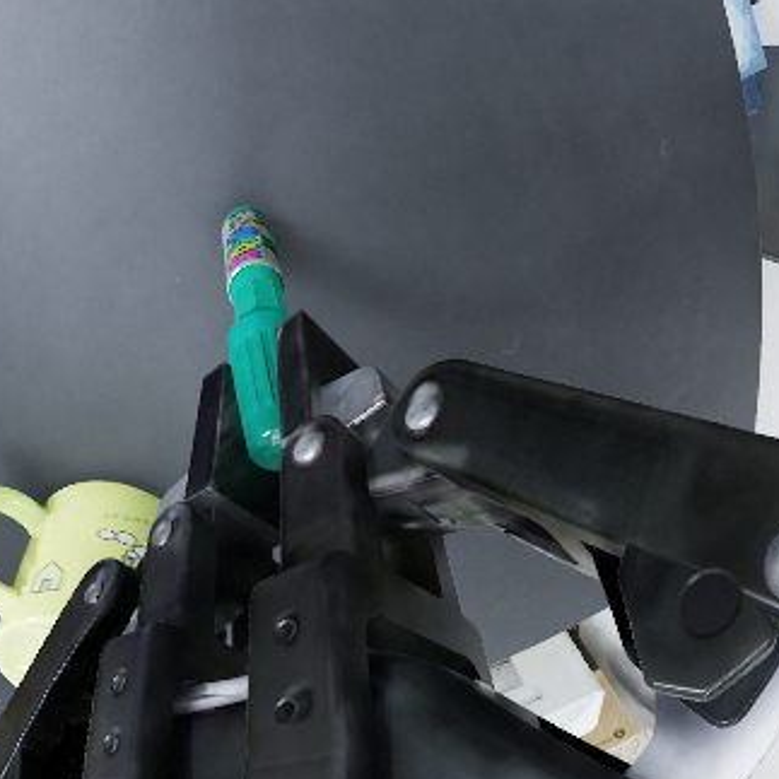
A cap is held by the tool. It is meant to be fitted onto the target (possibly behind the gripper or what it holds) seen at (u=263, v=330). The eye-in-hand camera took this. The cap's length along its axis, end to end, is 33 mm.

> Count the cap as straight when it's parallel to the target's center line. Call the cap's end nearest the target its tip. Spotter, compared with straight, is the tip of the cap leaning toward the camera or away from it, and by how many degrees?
Toward the camera, 22.2°

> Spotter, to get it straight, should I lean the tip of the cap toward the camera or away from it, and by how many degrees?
Away from the camera, 22.2°

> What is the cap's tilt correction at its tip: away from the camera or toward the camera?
The tip needs 22.2° away from the camera.
